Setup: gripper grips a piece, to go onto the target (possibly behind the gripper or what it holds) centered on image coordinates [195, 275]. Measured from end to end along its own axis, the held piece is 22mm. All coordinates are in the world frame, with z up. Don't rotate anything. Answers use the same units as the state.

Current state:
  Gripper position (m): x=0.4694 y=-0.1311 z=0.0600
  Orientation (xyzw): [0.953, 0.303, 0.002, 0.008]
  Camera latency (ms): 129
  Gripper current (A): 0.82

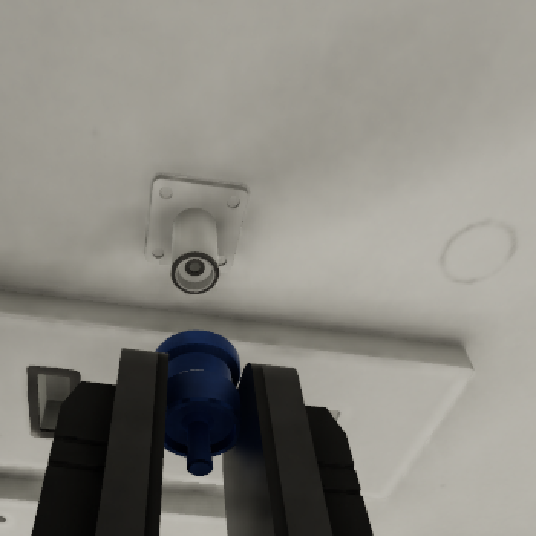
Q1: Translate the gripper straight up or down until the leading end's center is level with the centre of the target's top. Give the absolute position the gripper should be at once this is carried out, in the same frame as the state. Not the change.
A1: x=0.4694 y=-0.1311 z=0.0455
